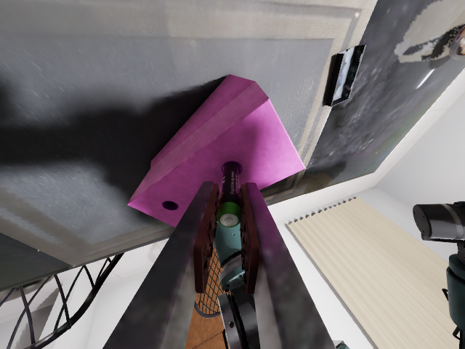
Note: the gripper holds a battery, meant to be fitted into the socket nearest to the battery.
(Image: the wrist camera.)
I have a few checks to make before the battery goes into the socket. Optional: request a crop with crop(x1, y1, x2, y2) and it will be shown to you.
crop(180, 140, 280, 240)
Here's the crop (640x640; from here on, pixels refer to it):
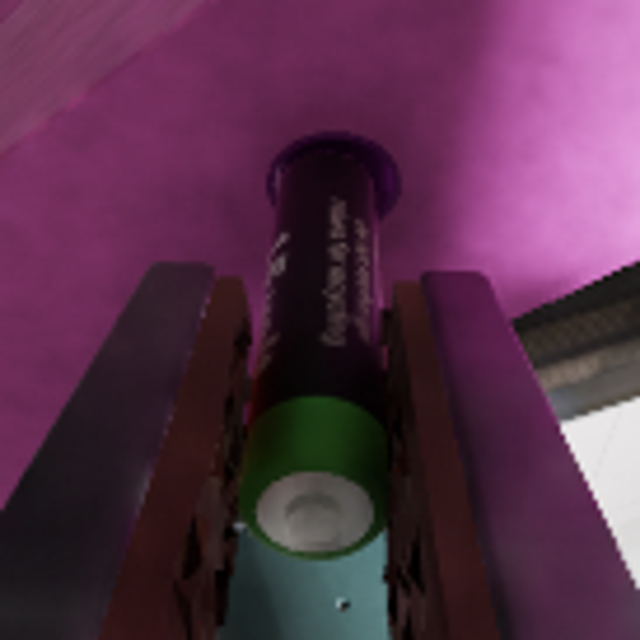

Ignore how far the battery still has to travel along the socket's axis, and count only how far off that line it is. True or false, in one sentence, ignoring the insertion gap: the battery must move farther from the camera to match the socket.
True, it must move farther from the camera.

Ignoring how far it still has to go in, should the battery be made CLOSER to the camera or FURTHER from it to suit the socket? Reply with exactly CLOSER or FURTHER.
FURTHER

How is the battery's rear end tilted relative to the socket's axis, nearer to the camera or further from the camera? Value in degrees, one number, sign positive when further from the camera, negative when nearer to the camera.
-10.7

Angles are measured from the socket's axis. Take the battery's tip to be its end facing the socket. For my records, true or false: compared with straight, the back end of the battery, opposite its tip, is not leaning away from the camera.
True
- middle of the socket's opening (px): (333, 186)
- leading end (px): (325, 191)
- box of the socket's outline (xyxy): [274, 138, 392, 229]
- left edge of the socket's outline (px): (274, 186)
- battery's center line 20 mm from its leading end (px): (322, 303)
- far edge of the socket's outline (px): (334, 230)
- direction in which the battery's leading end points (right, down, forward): [0.01, -0.51, 0.86]
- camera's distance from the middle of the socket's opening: 9.9 cm
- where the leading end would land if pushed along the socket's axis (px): (325, 174)
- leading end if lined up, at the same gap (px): (334, 203)
